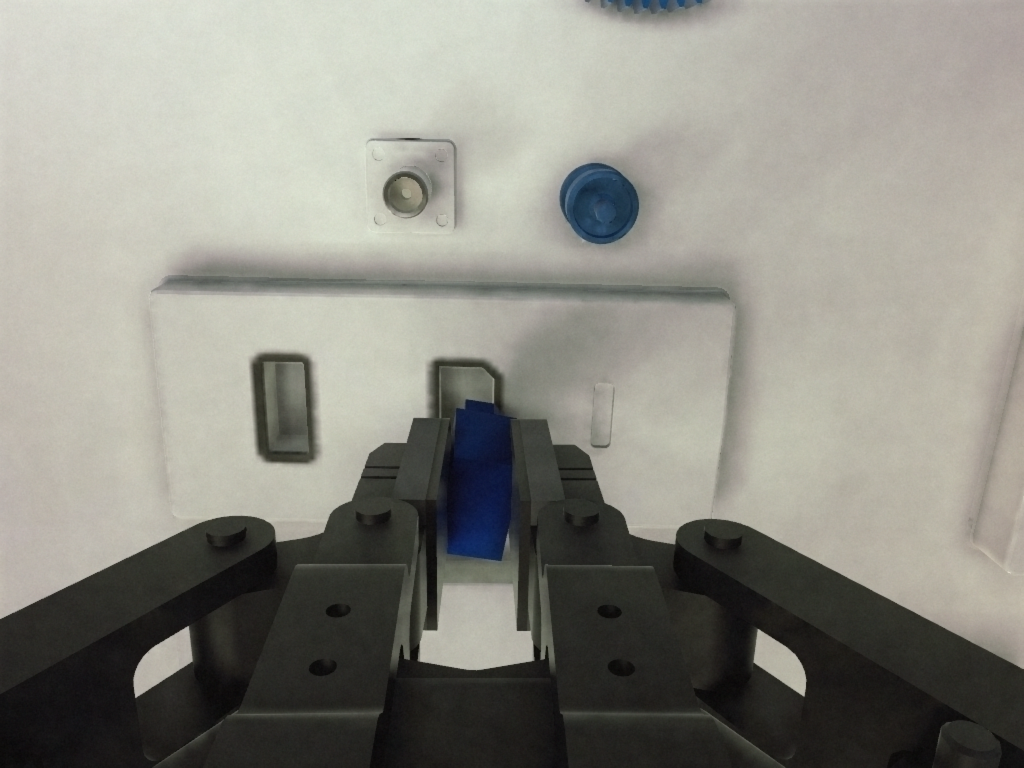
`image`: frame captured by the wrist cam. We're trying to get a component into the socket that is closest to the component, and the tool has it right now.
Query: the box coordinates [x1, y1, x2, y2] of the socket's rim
[438, 366, 494, 457]

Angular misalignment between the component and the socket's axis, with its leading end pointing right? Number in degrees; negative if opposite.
-1

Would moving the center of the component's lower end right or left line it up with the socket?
Left

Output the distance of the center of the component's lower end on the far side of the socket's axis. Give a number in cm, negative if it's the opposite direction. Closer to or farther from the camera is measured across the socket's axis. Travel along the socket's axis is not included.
0.39

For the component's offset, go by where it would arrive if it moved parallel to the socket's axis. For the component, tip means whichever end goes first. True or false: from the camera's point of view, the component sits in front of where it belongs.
False

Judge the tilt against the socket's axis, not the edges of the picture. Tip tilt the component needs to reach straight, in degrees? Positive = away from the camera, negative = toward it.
+9°

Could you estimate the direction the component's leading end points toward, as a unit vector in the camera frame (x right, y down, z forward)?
[-0.04, -0.46, 0.89]

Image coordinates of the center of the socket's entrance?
(466, 413)

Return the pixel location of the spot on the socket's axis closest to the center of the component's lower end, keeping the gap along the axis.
(466, 418)

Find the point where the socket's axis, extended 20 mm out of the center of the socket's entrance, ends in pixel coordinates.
(464, 451)

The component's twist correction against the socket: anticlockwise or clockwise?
The twist correction is anticlockwise.

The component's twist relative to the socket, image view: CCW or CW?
CW

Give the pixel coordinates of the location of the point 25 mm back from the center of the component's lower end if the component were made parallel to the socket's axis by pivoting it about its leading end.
(476, 490)

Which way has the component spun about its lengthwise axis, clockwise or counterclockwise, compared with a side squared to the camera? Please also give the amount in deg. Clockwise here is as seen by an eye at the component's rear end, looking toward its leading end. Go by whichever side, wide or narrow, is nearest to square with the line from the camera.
Clockwise, 10°

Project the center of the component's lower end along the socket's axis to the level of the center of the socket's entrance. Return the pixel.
(477, 430)

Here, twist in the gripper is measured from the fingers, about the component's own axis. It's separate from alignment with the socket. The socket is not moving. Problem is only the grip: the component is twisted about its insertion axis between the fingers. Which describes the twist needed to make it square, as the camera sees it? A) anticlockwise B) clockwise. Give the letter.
A

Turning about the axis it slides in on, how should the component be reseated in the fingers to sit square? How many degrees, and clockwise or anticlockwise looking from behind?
9 degrees anticlockwise
